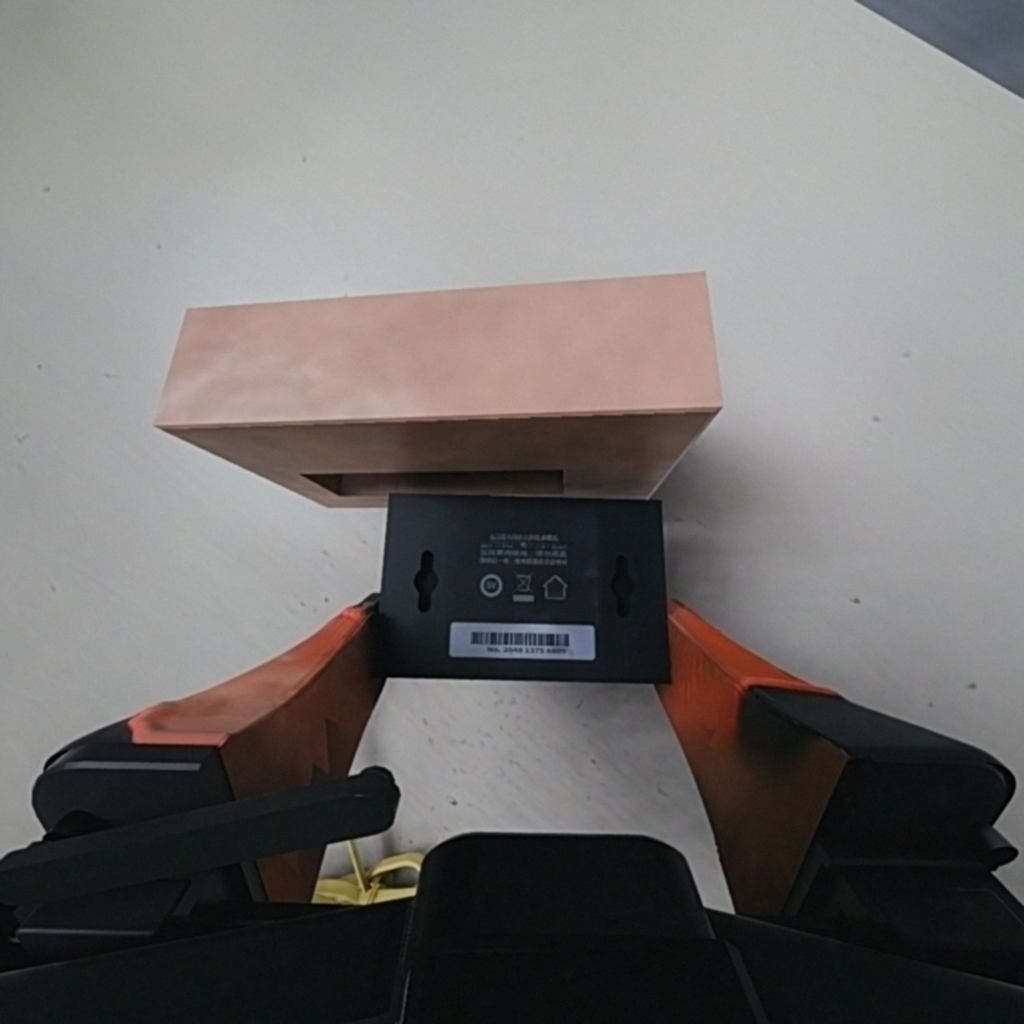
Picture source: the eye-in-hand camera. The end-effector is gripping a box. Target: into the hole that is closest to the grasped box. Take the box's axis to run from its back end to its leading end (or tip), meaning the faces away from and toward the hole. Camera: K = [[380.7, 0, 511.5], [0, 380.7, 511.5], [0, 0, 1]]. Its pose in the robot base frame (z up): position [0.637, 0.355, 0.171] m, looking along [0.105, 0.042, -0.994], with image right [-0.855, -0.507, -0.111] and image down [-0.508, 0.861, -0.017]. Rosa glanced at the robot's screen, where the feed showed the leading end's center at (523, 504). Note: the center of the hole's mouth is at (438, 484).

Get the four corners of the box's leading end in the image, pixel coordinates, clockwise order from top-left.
(388, 492), (661, 499), (636, 514), (408, 508)
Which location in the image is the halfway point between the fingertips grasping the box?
(521, 616)
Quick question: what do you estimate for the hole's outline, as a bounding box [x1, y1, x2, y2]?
[298, 469, 565, 496]
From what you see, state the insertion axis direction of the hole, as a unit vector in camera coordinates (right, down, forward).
[0.02, -0.97, 0.26]
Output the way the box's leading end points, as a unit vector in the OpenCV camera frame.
[0.02, -0.98, 0.19]
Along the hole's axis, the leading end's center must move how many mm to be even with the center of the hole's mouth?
5.8 mm
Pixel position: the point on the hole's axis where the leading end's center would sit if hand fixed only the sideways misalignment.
(436, 501)
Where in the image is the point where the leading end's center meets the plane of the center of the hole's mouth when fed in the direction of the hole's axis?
(524, 487)
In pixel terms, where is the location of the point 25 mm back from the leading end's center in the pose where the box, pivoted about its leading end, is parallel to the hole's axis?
(522, 581)
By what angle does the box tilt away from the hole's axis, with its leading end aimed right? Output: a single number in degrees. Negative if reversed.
0
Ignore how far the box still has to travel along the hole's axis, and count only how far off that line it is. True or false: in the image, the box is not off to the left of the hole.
True
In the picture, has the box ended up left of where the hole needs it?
No
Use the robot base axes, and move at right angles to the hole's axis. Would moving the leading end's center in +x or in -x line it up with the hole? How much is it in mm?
+x, 24.8 mm
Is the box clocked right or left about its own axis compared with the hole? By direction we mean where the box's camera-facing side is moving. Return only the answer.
right
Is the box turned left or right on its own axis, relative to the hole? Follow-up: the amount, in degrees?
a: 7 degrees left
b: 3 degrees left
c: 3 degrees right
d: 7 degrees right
d
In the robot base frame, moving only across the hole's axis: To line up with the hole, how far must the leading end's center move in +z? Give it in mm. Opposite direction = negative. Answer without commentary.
+4.0
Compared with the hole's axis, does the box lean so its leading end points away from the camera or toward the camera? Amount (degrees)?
toward, 4 degrees
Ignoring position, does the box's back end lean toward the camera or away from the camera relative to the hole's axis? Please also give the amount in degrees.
away, 4 degrees
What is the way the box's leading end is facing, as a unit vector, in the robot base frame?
[0.50, -0.85, -0.18]
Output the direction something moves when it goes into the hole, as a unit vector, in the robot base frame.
[0.50, -0.83, -0.24]
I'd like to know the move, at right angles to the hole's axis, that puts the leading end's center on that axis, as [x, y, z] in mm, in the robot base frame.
[24.8, 13.6, 4.0]
